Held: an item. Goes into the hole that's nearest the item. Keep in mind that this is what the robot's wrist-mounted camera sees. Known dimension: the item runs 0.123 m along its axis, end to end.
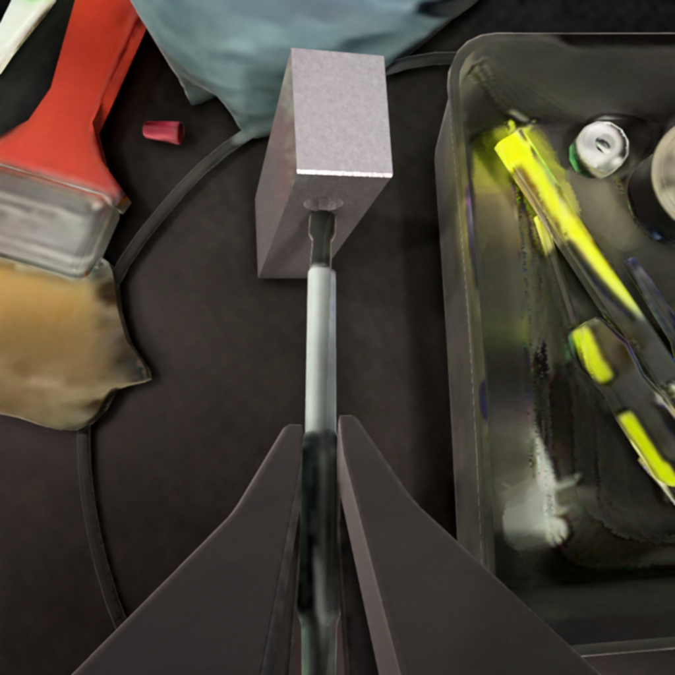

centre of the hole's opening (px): [323, 203]
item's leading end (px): [322, 215]
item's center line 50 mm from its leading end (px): [320, 435]
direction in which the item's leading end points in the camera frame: [0.00, -0.93, 0.36]

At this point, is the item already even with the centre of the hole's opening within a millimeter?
yes
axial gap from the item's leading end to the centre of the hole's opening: 0.0010 m
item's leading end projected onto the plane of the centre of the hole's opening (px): [322, 211]
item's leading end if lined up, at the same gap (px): [323, 208]

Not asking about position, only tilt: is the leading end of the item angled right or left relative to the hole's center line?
right

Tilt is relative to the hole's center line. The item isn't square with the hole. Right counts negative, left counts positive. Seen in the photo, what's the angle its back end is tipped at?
3°

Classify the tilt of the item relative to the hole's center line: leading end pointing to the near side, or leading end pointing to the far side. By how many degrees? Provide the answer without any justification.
far side, 12°

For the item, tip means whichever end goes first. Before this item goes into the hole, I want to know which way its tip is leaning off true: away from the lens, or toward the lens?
Away from the lens

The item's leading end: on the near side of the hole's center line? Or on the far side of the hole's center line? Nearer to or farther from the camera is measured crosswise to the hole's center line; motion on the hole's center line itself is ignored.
far side
